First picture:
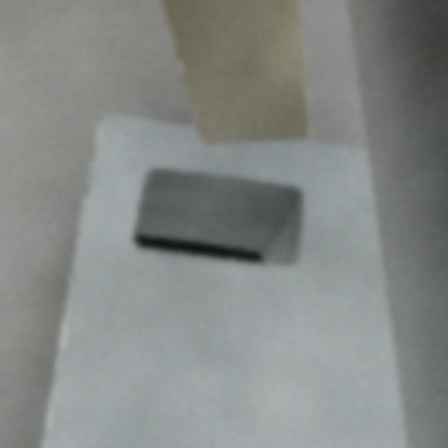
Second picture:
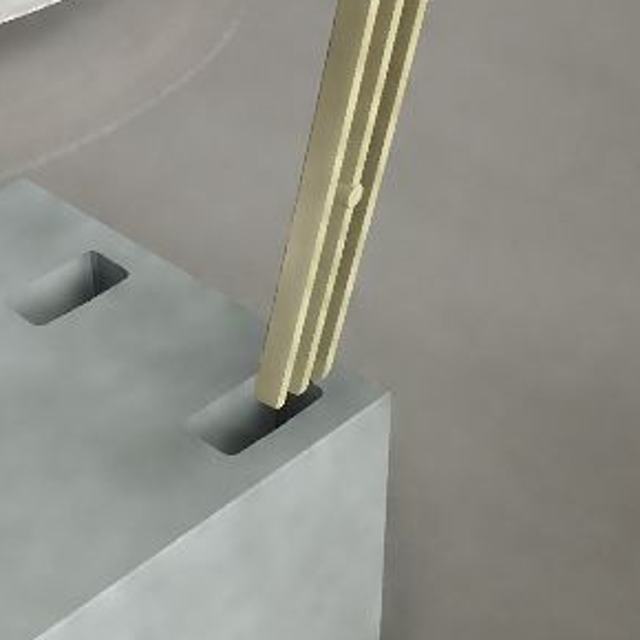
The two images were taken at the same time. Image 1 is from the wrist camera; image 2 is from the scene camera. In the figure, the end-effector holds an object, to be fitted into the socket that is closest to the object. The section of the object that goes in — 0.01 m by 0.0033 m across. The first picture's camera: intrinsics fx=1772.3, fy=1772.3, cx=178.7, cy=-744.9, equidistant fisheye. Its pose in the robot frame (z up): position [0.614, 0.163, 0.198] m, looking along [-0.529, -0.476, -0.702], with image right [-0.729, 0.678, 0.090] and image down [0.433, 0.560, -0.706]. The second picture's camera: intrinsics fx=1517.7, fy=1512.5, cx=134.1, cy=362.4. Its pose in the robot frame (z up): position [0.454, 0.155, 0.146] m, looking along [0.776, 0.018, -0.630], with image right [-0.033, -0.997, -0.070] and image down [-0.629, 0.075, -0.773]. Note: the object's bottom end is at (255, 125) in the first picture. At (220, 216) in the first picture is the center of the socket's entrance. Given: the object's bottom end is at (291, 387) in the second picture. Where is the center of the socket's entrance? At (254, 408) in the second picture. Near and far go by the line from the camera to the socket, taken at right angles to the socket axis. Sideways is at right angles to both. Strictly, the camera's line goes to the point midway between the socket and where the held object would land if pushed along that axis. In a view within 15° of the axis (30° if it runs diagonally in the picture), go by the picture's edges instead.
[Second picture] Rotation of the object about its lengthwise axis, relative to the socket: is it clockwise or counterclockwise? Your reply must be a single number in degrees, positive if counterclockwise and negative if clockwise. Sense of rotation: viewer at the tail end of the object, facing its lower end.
8
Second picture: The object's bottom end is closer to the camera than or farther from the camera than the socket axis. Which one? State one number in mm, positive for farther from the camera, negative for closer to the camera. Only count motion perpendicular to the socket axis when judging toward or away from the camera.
-5.7
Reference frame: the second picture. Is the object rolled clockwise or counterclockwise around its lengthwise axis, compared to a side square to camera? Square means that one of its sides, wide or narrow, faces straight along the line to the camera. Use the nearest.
Clockwise
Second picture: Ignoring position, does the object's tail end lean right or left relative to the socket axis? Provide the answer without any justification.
Right
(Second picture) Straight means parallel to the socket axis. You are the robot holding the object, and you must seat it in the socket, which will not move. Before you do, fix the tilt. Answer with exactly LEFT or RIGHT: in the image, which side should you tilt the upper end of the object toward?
LEFT
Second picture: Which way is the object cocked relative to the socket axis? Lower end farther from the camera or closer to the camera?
Closer
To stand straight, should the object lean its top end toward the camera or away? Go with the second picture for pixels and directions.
toward
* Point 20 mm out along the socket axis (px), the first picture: (248, 156)
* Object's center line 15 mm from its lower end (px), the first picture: (242, 53)
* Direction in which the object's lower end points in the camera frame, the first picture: [0.10, 0.78, 0.62]
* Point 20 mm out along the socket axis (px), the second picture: (250, 252)
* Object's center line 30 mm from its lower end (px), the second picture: (359, 113)
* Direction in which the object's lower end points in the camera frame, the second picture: [-0.14, 0.81, 0.57]
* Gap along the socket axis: 7.6 mm
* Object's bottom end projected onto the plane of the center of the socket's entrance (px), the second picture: (291, 444)
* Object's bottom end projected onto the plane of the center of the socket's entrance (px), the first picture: (244, 149)
